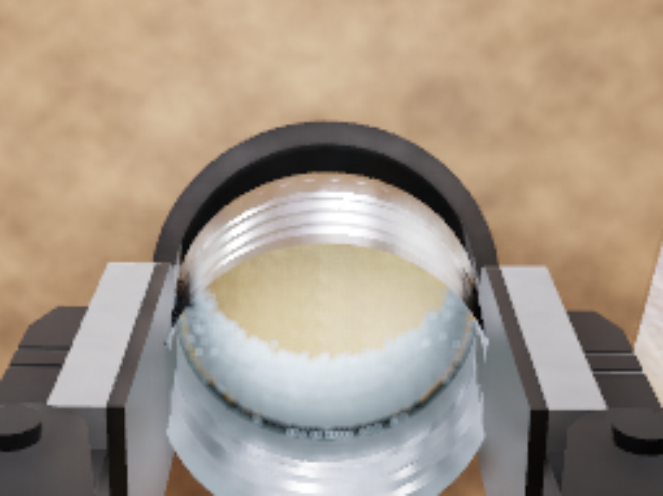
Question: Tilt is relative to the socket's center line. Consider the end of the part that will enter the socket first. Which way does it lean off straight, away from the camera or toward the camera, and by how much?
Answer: Toward the camera, 9°

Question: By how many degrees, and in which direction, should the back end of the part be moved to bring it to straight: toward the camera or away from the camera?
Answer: 9°, toward the camera

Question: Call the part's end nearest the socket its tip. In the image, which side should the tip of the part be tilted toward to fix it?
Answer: Left
